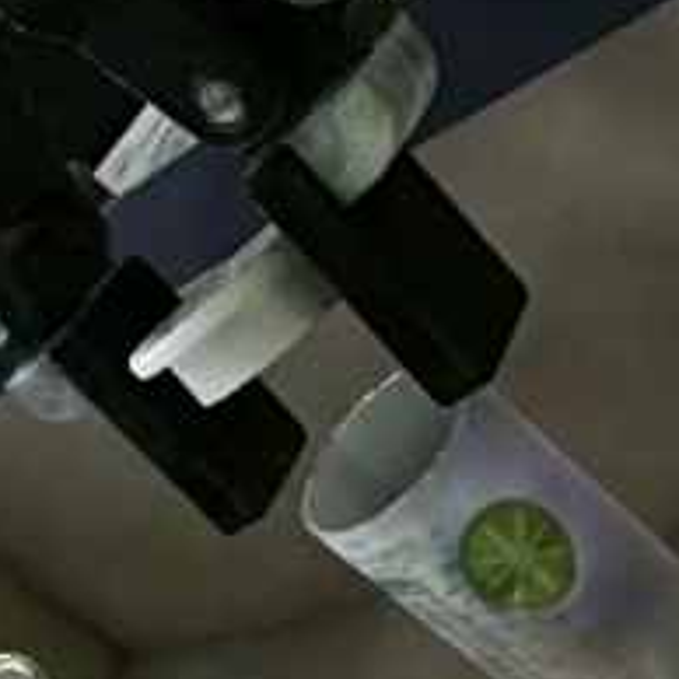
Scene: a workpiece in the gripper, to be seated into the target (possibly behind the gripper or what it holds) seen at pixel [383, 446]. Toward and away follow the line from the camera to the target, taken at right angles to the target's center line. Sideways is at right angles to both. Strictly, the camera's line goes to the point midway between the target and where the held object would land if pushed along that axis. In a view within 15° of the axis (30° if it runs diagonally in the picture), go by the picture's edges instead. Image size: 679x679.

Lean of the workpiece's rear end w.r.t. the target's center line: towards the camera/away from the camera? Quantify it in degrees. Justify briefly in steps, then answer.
If it were straight, the workpiece would be seen about 69° from end-on
It's seen about 83° from end-on
Its rear end leans 83 - 69 = 14° away from the camera, so its leading end points towards the camera
So: Away, 14 degrees
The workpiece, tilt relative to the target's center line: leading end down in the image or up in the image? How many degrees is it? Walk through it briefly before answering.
Leading end at [284, 334]
10 mm back along its center line: [233, 275]
If it were straight, that would be at [228, 286]
The difference has a component of 12.1 px up in the image
At about 8.12 px/mm, that's 12.1 / 8.12 = 1.5 mm
Its rear end leans asin(1.5 / 10) = 9° that way, so its leading end points down in the image
So: Down, 9 degrees
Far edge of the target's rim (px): [350, 417]
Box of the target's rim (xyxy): [308, 362, 464, 532]
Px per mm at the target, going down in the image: 7.6
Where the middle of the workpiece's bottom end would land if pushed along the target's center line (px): [397, 431]
